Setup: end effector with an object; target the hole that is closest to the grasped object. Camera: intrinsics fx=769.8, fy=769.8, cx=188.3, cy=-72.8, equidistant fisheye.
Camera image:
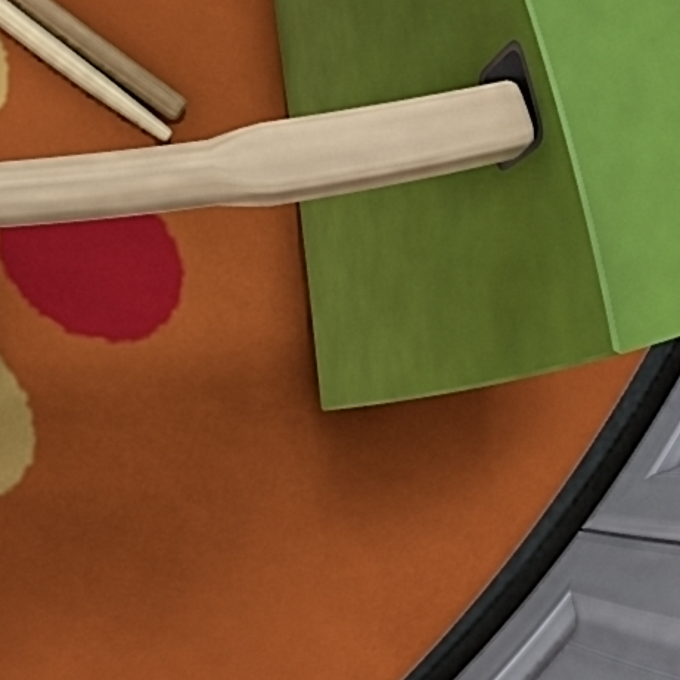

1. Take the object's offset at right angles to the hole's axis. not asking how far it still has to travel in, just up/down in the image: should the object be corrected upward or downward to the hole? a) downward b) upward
b

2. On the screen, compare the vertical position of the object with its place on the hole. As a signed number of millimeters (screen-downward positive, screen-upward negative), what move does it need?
-1 mm

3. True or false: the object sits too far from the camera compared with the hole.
False

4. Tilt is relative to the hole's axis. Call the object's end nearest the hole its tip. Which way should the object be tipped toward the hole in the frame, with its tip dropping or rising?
dropping

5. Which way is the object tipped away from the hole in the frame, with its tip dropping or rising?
rising

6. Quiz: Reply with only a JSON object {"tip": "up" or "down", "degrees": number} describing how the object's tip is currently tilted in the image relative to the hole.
{"tip": "up", "degrees": 7}

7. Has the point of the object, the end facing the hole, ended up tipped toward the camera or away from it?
Toward the camera
